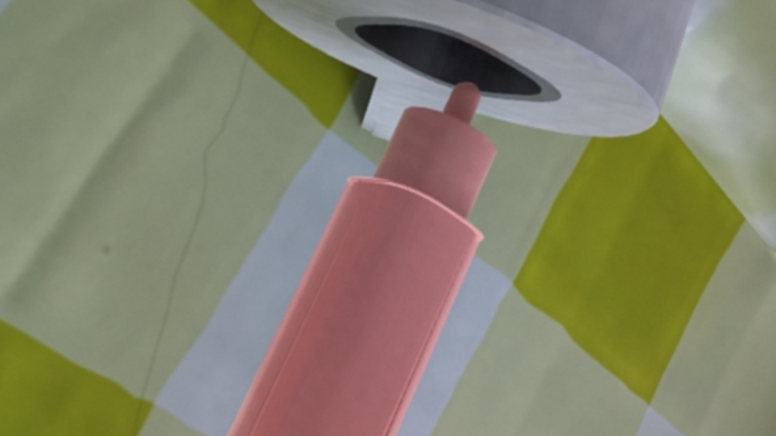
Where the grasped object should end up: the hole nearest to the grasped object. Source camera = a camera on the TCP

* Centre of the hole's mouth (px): (447, 61)
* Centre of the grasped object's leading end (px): (471, 83)
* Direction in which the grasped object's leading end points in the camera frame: [0.39, -0.88, 0.29]
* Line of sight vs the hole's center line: 77°
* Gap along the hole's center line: 1.1 mm
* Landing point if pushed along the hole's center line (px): (474, 74)

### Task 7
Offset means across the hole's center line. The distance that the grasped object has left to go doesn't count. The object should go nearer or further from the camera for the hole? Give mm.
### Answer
Nearer, 1.9 mm.

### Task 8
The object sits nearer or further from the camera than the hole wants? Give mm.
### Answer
Further, 1.9 mm.

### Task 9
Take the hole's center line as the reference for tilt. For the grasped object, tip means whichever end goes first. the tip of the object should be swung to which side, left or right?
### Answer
left

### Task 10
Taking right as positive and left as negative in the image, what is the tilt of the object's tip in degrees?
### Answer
5°

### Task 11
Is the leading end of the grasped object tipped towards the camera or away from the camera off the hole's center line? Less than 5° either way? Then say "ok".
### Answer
Away

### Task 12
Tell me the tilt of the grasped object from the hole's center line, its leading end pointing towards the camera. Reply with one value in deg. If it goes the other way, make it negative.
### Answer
-8
